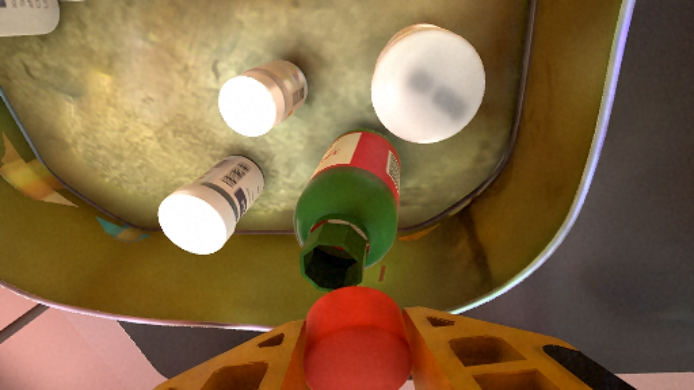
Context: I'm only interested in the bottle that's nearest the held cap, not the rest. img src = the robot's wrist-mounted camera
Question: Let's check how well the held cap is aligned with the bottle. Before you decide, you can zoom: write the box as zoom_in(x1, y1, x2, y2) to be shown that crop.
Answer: zoom_in(270, 200, 460, 390)
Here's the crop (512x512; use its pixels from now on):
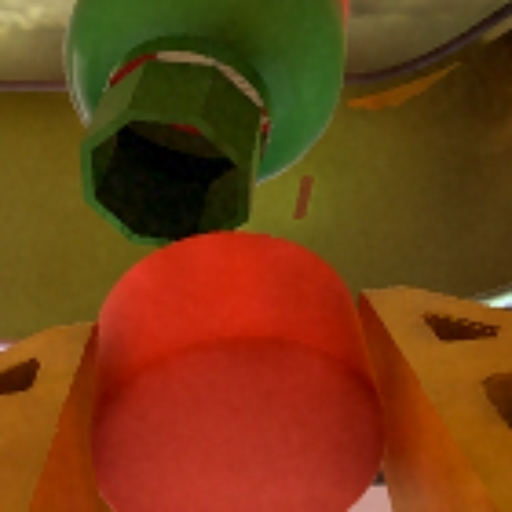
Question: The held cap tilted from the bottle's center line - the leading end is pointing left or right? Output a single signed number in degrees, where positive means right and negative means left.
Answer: -11
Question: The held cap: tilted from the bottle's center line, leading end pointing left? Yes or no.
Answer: Yes
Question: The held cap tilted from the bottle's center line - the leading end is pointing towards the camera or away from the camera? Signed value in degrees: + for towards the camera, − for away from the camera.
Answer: -8
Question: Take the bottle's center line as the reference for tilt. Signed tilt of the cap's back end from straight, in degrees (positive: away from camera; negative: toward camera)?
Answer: -8°
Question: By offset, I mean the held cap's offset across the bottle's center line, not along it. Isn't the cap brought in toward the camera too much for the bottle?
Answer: No
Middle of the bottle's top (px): (163, 184)
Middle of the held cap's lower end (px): (227, 335)
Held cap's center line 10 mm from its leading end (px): (235, 414)
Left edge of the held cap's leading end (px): (97, 320)
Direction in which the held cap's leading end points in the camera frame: [-0.06, -0.39, 0.92]
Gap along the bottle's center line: 16.7 mm
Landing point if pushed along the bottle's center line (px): (247, 223)
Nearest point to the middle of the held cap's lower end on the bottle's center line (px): (130, 290)
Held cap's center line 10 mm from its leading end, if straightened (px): (212, 420)
